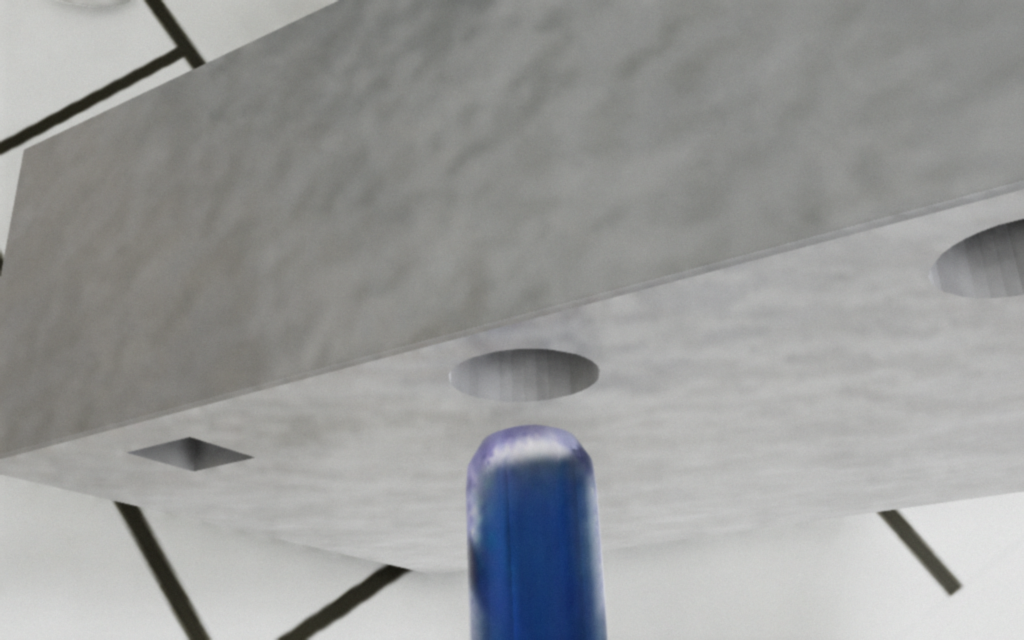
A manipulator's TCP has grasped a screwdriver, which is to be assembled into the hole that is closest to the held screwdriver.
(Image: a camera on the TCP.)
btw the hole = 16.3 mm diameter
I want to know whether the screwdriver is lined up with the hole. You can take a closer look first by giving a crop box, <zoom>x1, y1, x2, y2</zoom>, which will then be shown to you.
<zoom>260, 230, 670, 640</zoom>
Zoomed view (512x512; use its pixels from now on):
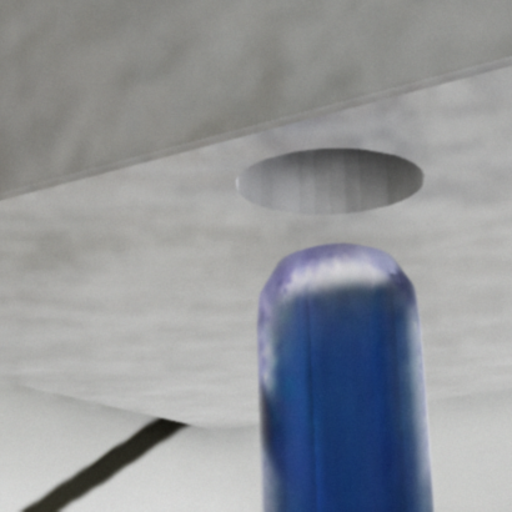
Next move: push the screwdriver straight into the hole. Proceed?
Not yet. Tilt the screwdriver's rear end 4° farther from the camera, pivoting on its leading end. Move the screwdriver 9 mm closer to the camera. Then slide it straight in.
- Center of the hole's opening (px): (330, 183)
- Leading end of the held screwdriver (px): (335, 254)
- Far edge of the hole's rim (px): (331, 214)
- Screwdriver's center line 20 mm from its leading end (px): (346, 477)
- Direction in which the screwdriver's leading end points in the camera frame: [-0.04, -0.89, 0.46]
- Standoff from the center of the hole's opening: 4 mm
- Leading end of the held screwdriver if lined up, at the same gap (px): (331, 222)
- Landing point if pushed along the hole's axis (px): (333, 217)
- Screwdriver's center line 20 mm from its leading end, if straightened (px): (343, 480)
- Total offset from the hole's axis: 9 mm
